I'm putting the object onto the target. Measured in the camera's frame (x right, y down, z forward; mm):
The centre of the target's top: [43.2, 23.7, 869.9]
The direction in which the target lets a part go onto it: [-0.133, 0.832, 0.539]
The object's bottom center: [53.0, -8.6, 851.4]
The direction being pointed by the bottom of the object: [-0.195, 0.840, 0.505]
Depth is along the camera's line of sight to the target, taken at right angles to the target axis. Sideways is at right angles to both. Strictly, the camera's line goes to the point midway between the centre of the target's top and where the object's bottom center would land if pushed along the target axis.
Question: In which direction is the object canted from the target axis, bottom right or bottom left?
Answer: Left

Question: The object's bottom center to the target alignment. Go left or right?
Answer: Left

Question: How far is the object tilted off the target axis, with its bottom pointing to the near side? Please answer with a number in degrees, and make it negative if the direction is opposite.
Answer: 2

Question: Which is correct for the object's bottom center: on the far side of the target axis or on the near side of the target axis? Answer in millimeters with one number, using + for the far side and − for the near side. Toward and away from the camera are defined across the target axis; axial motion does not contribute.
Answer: 2.8
